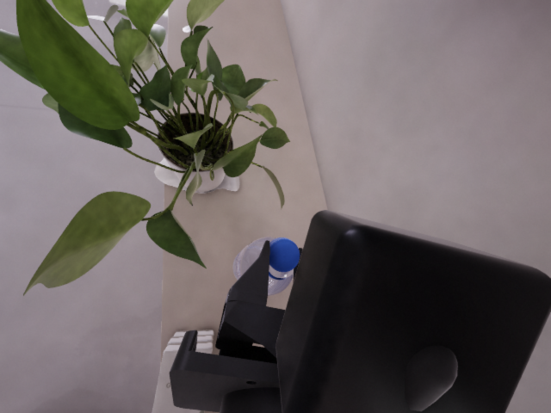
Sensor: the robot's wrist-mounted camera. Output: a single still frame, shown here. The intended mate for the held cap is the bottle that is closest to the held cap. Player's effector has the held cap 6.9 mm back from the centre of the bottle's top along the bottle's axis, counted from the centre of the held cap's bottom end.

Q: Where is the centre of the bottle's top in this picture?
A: (283, 263)
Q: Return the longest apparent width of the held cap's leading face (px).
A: 33
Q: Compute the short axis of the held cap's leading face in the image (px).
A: 31
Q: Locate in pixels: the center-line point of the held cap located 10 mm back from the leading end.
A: (283, 255)
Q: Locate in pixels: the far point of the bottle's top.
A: (295, 261)
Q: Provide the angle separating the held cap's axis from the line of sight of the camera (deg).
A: 13
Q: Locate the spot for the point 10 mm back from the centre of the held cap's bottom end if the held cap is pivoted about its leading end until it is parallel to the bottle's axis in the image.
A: (285, 252)
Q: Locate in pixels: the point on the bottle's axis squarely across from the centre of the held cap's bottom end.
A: (285, 263)
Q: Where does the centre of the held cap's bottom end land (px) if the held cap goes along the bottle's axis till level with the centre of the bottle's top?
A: (279, 254)
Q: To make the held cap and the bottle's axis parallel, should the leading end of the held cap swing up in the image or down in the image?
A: Down
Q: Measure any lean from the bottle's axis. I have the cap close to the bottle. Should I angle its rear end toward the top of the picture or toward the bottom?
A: Top
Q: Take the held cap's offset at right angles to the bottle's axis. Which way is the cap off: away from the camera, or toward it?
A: toward
